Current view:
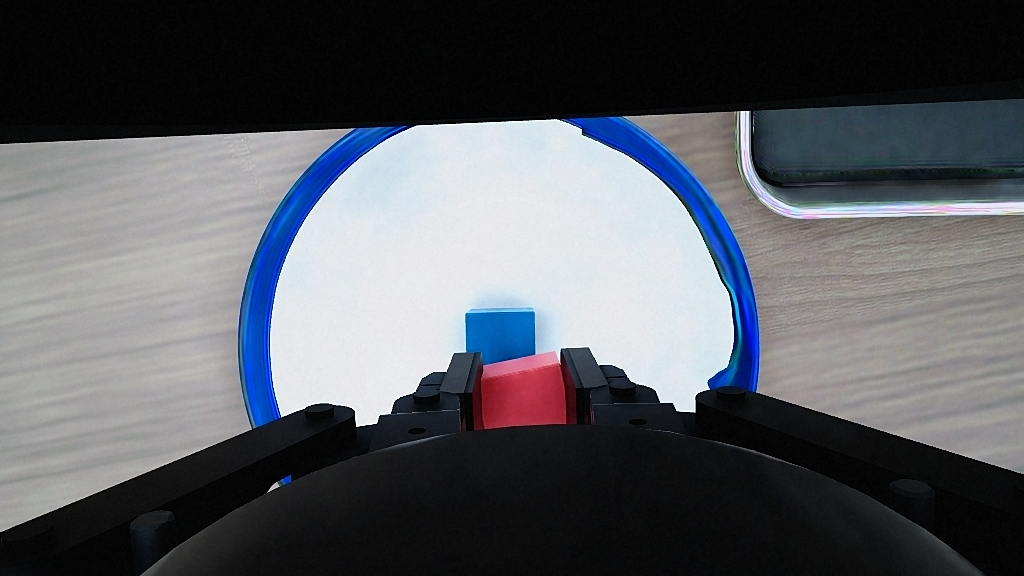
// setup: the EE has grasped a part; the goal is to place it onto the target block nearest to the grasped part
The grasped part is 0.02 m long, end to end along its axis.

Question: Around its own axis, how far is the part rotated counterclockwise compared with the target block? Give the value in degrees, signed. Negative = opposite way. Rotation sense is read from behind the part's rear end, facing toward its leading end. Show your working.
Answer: Across its leading end, its midline runs from (487, 403) to (563, 387)
Matched to the target block, that would run from (486, 396) to (564, 394)
So it's rolled about 10° counterclockwise
=> 10
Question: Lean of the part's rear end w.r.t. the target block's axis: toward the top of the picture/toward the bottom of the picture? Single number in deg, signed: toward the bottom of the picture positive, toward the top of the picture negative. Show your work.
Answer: Leading end at (525, 395)
20 mm back along its center line: (525, 413)
If it were straight, that would be at (525, 411)
The difference has a component of 1.6 px toward the bottom of the picture
At about 4.28 px/mm, that's 1.6 / 4.28 = 0.4 mm
Its rear end leans asin(0.4 / 20) = 1° that way, so its leading end points toward the top of the picture
=> 1
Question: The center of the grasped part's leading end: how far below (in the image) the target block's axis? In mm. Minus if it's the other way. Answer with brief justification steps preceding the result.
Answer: Leading end at (525, 395), target block at (500, 347)
Gap along the axis ≈ 21.0 mm
Pushed straight on, it lands at (524, 381)
Its miss has a component of 34.5 px toward the bottom of the picture
Scale that way ≈ 3.43 px/mm
Offset = 34.5 / 3.43 = 10.1 mm
=> 10.1
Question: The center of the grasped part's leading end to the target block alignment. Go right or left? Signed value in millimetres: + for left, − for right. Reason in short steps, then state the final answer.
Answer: Leading end at (525, 395), target block at (500, 347)
Gap along the axis ≈ 21.0 mm
Pushed straight on, it lands at (524, 381)
Its miss has a component of 24.2 px right
Scale that way ≈ 3.45 px/mm
Offset = 24.2 / 3.45 = 7.0 mm
=> 7.0
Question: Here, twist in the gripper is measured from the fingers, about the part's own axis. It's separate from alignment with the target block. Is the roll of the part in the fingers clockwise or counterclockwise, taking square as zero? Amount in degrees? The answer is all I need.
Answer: counterclockwise, 9 degrees
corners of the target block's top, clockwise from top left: (464, 312), (534, 311), (536, 381), (466, 382)
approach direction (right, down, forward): [0.01, -0.04, 1.00]
